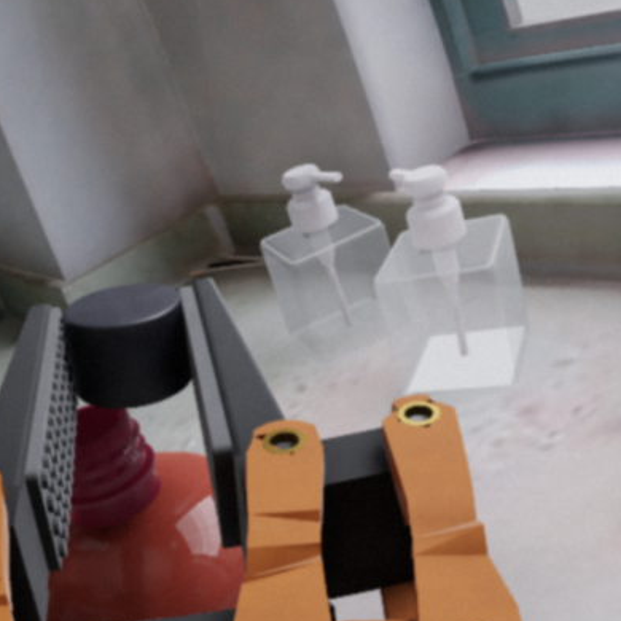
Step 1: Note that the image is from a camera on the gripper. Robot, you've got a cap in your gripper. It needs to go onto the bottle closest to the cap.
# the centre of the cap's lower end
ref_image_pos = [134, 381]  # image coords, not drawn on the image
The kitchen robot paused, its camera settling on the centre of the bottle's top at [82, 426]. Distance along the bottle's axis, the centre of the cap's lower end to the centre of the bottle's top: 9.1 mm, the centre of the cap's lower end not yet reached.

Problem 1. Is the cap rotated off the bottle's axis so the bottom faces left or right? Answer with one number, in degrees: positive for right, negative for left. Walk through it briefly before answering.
Bottom at [134, 381]
10 mm back along its center line: [127, 340]
If it were straight, that would be at [118, 342]
The difference has a component of 9.3 px right
At about 4.66 px/mm, that's 9.3 / 4.66 = 2.0 mm
Its back end leans asin(2.0 / 10) = 12° that way, so its bottom points left
So: -12
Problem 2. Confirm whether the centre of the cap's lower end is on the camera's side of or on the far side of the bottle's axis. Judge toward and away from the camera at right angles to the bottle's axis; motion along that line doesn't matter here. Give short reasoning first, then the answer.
Bottom at [134, 381], bottle at [82, 426]
Gap along the axis ≈ 9.1 mm
Pushed straight on, it lands at [148, 416]
Its miss has a component of 16.0 px towards the camera
Scale that way ≈ 1.93 px/mm
Offset = 16.0 / 1.93 = 8.3 mm
So: Camera's side
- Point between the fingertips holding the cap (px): [128, 340]
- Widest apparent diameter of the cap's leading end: 119 px
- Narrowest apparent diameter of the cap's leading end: 49 px
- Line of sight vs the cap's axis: 65°
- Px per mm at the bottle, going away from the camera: 1.9
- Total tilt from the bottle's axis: 12°
